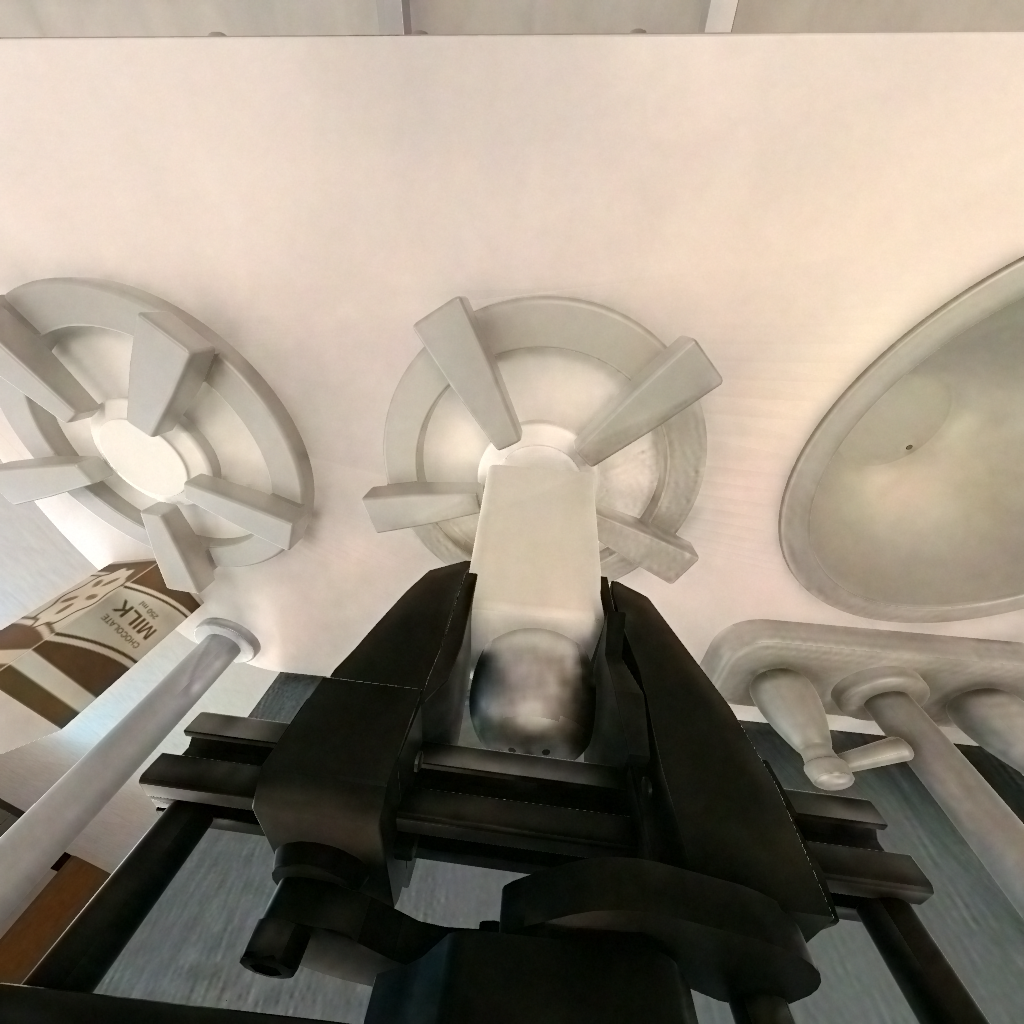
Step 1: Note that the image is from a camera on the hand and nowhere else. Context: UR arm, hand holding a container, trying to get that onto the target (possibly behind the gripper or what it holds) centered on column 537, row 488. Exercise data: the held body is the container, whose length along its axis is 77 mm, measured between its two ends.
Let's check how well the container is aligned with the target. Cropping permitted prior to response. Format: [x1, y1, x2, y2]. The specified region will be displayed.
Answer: [280, 420, 700, 840]
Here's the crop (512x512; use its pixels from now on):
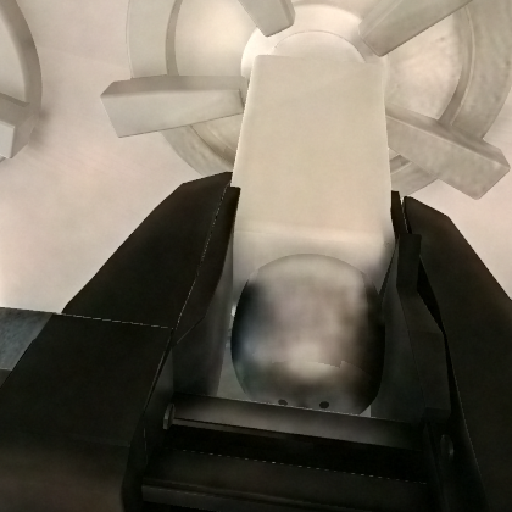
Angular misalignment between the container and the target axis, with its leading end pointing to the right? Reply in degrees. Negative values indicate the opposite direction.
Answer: 0
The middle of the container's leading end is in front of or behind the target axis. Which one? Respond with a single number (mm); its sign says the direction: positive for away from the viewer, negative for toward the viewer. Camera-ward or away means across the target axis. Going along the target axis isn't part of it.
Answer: -1
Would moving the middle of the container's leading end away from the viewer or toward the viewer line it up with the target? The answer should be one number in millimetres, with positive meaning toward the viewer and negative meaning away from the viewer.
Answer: -1
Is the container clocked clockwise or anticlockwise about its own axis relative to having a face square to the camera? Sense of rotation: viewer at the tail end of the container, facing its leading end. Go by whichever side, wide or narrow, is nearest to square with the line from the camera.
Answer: clockwise
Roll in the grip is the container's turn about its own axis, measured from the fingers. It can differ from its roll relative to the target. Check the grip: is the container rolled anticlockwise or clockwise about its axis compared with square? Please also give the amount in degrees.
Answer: anticlockwise, 1°
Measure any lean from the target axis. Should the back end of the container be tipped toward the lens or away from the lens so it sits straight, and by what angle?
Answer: Toward the lens, 4°
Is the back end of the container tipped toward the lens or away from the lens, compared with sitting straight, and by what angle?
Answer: Away from the lens, 4°
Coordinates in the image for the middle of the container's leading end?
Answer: (312, 110)
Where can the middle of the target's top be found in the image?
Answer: (313, 83)
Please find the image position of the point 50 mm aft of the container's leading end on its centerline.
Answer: (304, 256)
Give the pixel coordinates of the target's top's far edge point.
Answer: (310, 128)
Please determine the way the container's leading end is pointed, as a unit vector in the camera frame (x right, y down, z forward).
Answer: [0.09, -0.58, 0.81]
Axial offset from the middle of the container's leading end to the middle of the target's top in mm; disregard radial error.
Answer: 18 mm
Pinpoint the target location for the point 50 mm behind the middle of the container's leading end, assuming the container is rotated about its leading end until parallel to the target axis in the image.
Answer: (303, 245)
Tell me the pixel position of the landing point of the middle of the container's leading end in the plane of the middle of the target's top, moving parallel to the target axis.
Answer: (314, 81)
